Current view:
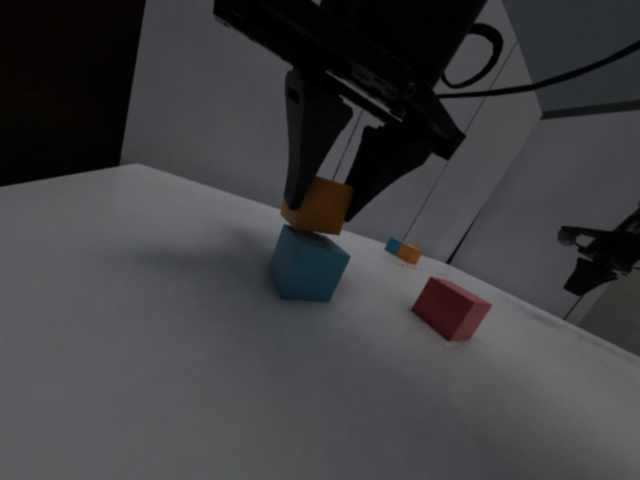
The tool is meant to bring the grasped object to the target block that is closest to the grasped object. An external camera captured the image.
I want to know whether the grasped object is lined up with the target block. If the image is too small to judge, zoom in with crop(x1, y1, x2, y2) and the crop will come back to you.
crop(250, 160, 380, 290)
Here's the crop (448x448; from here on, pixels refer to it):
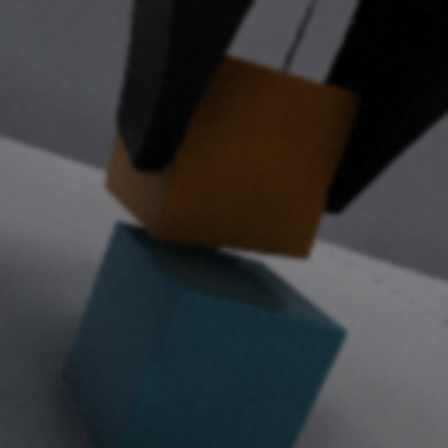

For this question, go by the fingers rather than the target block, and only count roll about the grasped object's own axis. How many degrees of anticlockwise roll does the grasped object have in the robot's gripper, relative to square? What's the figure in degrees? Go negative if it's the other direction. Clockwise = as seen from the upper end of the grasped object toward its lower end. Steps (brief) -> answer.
Across its lower end, its midline runs from (125, 211) to (269, 233)
Square in the fingers, that would run from (125, 211) to (269, 234)
So it's rolled about 1° anticlockwise
Answer: 1

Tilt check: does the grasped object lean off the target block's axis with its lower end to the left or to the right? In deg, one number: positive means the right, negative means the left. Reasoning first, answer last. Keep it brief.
Lower end at (201, 223)
30 mm back along its center line: (234, 103)
If it were straight, that would be at (247, 108)
The difference has a component of 13.8 px to the left
At about 4.23 px/mm, that's 13.8 / 4.23 = 3.3 mm
Its upper end leans asin(3.3 / 30) = 6° that way, so its lower end points to the right
Answer: 6

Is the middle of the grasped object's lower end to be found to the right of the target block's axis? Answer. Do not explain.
no

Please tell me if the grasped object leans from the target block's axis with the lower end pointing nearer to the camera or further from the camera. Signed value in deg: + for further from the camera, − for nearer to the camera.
4

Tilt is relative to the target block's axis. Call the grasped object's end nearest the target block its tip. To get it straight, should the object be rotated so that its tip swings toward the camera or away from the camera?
Toward the camera

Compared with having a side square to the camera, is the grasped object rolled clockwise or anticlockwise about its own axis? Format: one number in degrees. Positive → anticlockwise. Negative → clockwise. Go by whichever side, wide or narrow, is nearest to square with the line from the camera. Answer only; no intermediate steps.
27
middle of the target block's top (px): (228, 272)
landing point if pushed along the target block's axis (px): (196, 236)
